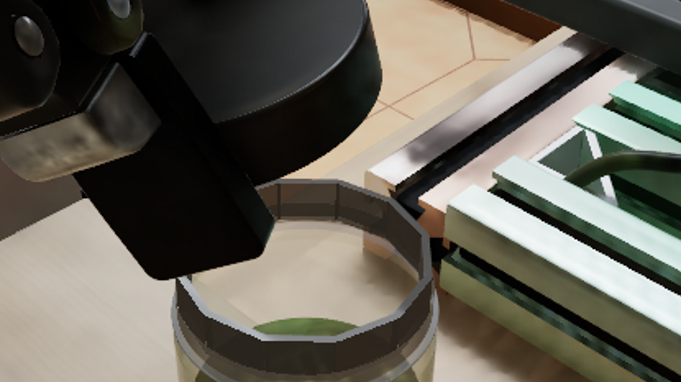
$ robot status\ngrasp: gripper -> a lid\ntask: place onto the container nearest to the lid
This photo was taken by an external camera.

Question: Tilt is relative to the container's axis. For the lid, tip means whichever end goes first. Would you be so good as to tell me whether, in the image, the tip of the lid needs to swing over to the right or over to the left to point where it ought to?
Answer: It needs to swing 12° over to the left.

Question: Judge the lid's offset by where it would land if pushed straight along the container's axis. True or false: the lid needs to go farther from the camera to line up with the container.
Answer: False

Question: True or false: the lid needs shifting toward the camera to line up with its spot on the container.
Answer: True
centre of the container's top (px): (303, 253)
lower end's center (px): (233, 102)
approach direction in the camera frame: [0.00, 0.79, 0.62]
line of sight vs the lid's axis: 58°
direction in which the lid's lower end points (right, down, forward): [0.21, 0.76, 0.61]
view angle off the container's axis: 50°
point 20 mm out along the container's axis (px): (302, 158)

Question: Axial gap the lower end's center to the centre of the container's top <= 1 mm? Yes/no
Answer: no
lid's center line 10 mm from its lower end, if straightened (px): (230, 50)
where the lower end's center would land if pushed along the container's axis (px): (239, 213)
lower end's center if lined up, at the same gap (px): (302, 140)
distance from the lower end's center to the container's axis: 16 mm
